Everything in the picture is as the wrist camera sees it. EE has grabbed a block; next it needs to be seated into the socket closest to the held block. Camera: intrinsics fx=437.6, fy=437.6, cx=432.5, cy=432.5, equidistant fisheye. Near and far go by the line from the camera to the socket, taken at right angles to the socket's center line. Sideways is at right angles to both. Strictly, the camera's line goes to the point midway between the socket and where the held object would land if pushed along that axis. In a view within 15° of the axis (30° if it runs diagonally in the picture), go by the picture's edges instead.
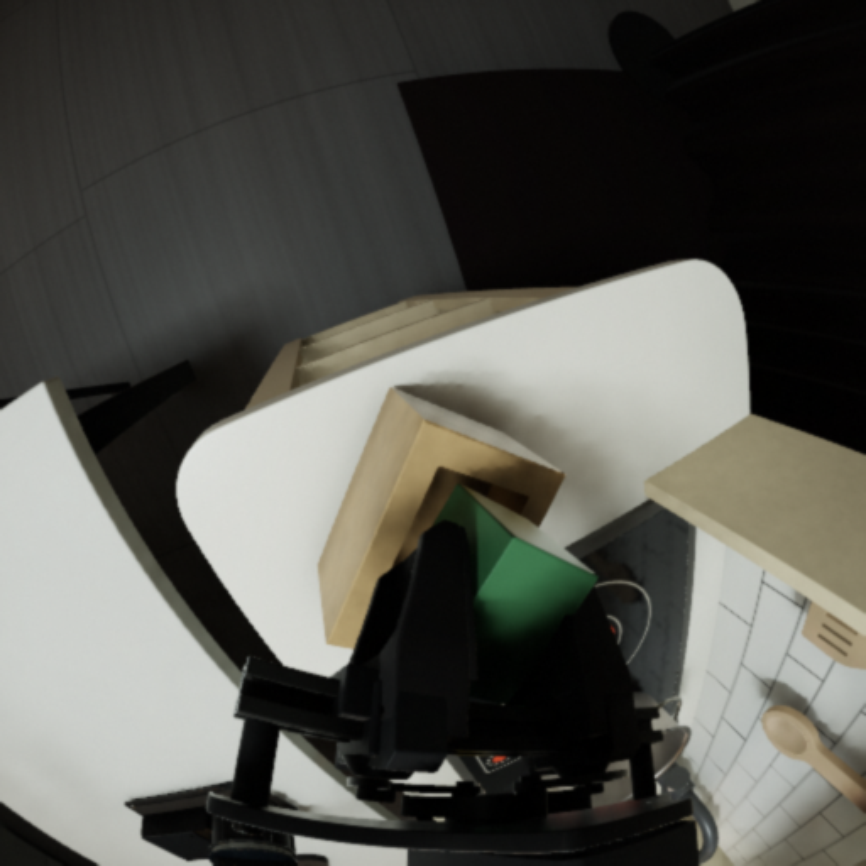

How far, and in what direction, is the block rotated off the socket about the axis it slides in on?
8 degrees clockwise

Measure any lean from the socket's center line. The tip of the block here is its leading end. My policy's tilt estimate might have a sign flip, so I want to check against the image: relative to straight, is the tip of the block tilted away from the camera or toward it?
The tip is tilted away from the camera.

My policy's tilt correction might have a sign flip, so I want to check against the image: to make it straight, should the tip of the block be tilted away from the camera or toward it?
The tip should be tilted toward the camera.

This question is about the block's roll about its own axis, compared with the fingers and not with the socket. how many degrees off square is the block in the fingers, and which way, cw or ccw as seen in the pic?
7° cw
